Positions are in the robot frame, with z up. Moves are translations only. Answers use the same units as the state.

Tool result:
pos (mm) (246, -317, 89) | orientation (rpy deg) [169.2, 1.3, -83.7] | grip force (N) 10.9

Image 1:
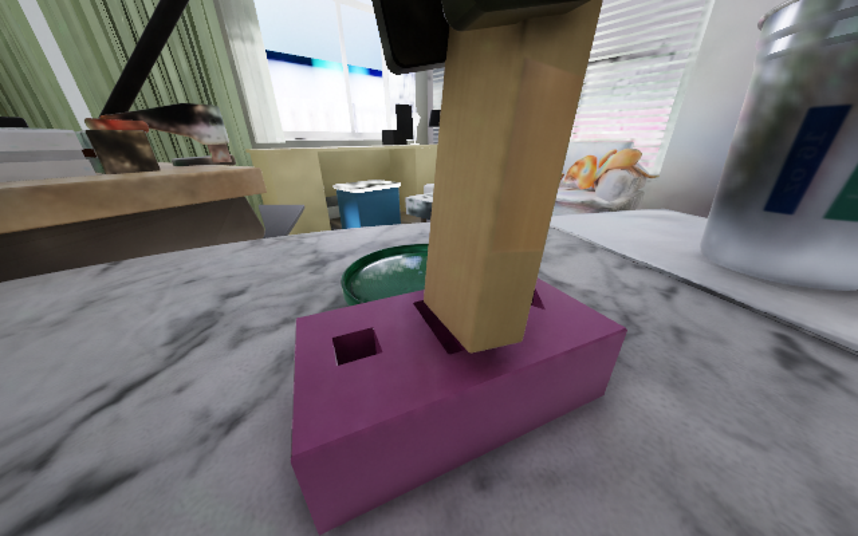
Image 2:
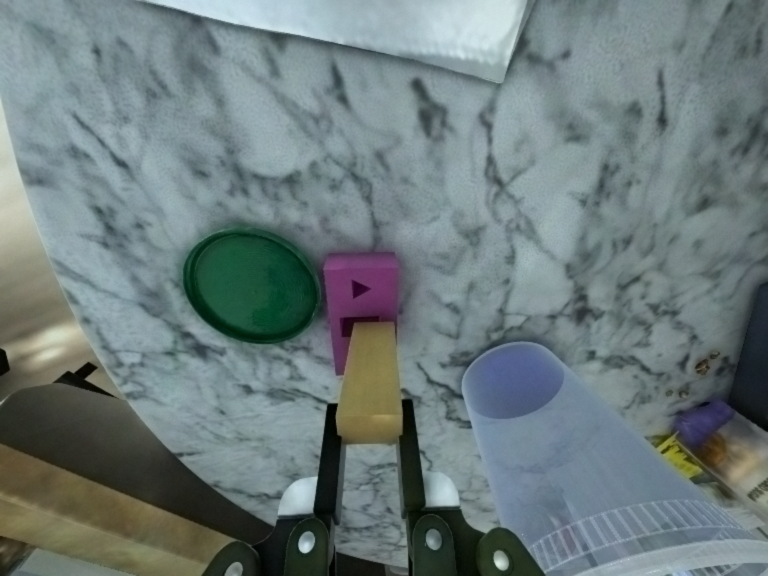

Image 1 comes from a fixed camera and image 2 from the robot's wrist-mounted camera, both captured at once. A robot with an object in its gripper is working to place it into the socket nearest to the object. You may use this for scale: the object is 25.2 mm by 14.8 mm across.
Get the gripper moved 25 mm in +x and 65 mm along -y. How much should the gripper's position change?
(25, -65, 0)
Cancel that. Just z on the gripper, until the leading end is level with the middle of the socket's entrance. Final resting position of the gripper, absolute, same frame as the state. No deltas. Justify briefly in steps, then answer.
Now at (246, -317, 89)
Move by (0, 0, -5)
x: 246 + 0 = 246
y: -317 + 0 = -317
z: 89 - 5 = 84
Answer: (246, -317, 84)
